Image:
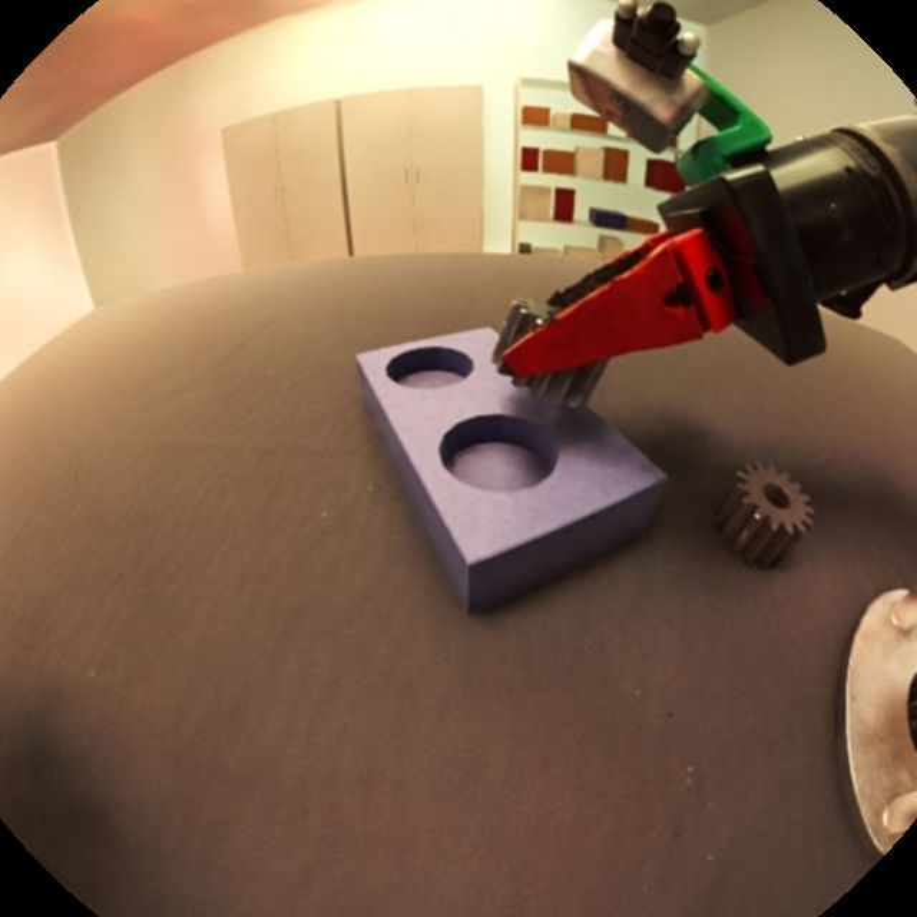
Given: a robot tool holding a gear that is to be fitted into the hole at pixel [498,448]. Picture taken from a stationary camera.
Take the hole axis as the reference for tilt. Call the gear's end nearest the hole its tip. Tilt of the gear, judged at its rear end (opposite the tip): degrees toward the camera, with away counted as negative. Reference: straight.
-7°
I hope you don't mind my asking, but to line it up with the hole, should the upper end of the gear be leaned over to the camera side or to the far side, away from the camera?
Camera side
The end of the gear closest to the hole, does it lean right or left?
It leans left.
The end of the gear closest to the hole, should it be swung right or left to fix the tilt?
It should be swung right.
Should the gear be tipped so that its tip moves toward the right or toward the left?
Its tip should move toward the right.
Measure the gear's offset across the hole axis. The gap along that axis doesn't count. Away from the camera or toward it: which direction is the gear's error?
Away from the camera.
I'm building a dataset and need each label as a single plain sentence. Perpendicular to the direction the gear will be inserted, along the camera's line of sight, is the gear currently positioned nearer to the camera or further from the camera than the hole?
It is positioned further from the camera.
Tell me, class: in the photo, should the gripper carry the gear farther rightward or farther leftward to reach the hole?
It should carry it farther leftward.
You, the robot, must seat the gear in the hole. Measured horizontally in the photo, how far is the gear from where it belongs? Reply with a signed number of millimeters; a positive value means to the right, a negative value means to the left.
+13.0 mm
